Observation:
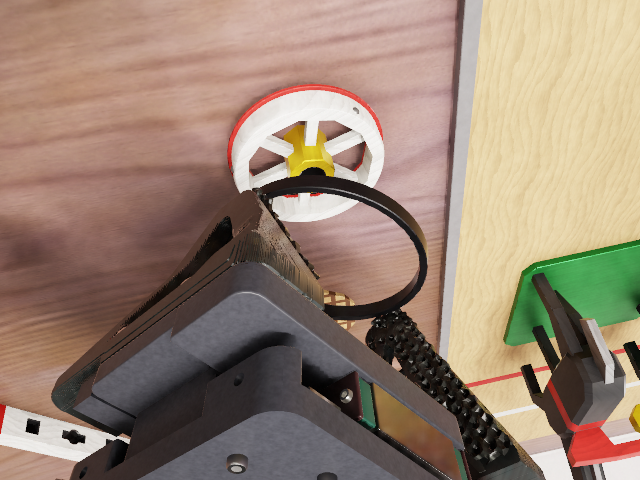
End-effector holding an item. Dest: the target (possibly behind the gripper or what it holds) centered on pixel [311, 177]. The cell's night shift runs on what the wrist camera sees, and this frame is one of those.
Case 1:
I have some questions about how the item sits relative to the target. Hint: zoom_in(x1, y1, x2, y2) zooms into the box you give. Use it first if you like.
zoom_in(160, 60, 490, 390)
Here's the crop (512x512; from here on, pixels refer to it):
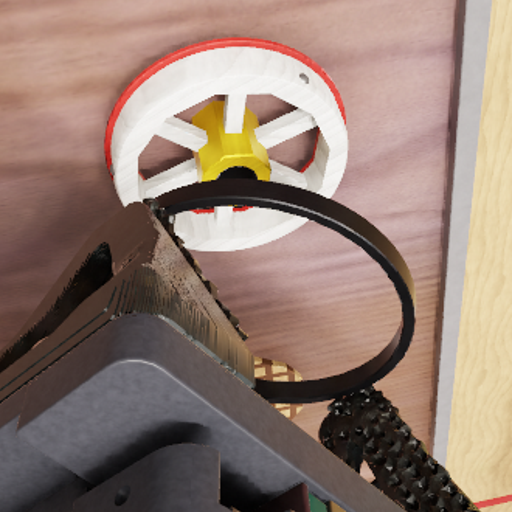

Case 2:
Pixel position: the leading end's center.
[260, 295]

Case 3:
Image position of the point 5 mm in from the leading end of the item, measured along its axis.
[257, 311]

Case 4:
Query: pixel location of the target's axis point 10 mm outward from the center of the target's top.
[241, 207]

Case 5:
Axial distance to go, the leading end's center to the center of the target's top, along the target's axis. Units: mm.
44.8 mm

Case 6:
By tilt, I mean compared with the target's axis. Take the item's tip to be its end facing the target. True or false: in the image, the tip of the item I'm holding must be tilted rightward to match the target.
False

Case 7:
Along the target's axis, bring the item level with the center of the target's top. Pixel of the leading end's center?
[230, 168]

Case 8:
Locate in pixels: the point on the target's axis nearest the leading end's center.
[266, 308]

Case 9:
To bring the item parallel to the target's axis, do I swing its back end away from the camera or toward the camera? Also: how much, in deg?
away, 5°

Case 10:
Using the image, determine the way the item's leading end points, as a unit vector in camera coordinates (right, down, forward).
[0.17, -0.73, 0.66]

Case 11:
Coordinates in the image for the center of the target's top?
[235, 182]

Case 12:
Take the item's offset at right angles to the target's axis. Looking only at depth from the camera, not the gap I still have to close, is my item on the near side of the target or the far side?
It's on the near side.

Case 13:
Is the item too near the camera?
Yes
